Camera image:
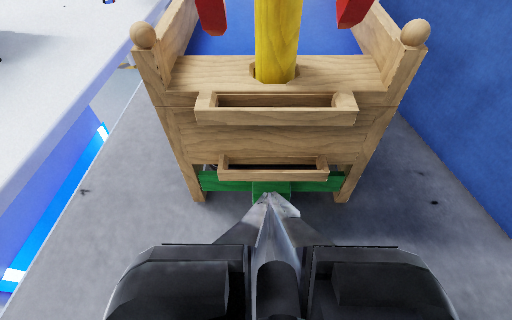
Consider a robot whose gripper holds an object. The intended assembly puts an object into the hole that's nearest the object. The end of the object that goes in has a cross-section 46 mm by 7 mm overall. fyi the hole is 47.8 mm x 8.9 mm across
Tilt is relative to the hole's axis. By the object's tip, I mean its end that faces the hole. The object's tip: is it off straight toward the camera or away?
Away, by 29.5°.
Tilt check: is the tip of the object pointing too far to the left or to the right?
left
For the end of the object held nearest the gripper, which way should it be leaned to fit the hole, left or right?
left
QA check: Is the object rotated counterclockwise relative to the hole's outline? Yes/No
Yes
